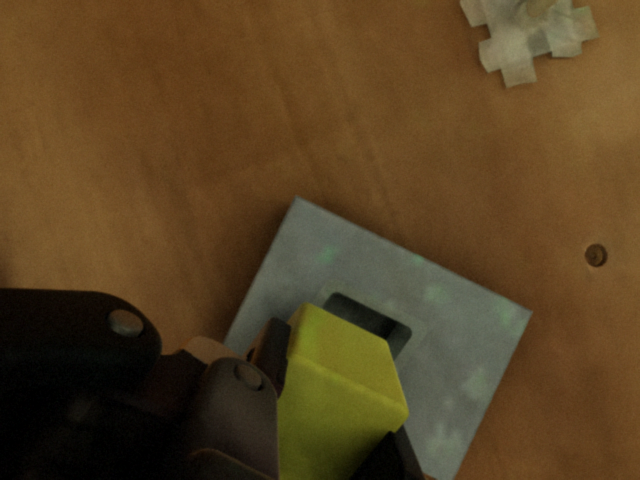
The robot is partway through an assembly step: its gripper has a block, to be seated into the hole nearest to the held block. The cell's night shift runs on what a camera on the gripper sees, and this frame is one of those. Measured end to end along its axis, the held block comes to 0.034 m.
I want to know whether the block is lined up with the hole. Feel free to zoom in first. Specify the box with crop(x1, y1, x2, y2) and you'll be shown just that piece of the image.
crop(130, 190, 420, 480)
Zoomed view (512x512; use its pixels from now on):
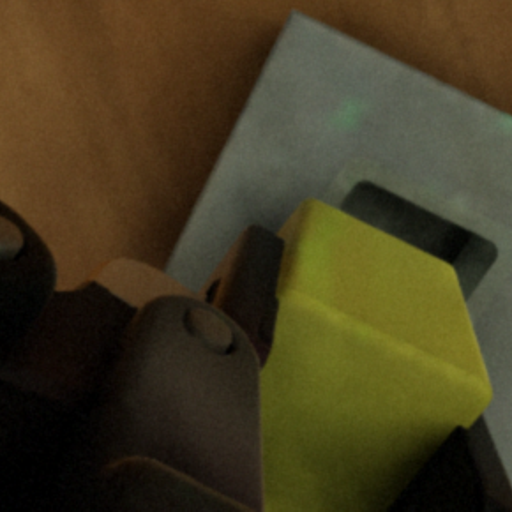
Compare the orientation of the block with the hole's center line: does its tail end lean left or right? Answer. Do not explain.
Left
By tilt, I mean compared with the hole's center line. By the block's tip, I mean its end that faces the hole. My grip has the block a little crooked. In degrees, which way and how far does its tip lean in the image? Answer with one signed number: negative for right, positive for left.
-3°
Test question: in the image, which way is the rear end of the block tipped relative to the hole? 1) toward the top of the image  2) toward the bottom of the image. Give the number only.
2
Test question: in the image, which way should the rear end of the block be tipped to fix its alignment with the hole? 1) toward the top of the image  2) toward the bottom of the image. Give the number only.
1
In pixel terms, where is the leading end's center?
[332, 293]
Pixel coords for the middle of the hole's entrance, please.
[383, 278]
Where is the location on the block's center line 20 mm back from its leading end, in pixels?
[326, 359]
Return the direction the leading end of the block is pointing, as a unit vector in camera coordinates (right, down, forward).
[0.04, -0.17, 0.99]
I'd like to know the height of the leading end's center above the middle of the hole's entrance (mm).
9.4
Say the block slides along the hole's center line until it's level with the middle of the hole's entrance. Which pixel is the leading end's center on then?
[331, 278]
